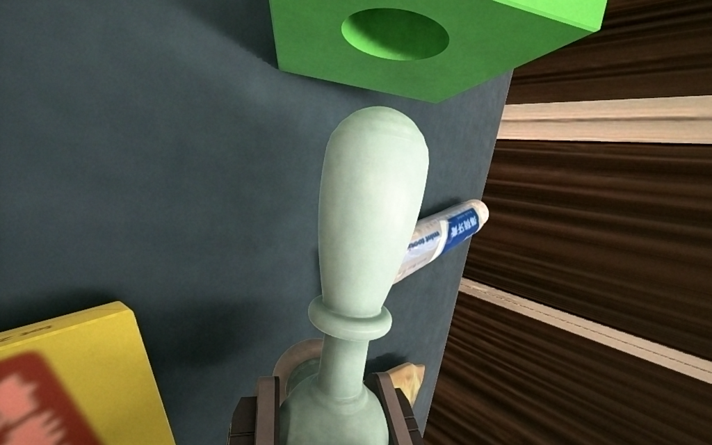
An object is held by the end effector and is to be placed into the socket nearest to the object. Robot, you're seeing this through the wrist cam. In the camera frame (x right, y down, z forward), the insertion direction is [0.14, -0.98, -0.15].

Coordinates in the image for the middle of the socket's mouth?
[394, 38]

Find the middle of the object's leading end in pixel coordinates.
[385, 108]

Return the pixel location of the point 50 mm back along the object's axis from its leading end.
[358, 267]

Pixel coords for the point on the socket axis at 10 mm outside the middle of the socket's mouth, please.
[389, 72]

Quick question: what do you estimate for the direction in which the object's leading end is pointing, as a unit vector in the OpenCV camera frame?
[0.17, -0.98, -0.10]

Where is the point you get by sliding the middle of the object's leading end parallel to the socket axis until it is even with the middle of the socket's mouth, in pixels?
[397, 30]

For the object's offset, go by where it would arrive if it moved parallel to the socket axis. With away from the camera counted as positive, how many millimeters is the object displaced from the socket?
-4.8 mm

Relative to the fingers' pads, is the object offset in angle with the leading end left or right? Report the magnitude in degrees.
Left, 1°

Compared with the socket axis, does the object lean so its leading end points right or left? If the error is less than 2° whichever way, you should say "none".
none

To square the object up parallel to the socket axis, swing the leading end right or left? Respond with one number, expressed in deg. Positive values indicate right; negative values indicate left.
-1

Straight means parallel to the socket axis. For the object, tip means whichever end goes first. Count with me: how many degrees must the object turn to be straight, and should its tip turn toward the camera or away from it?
3 degrees, toward the camera.

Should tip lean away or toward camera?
toward
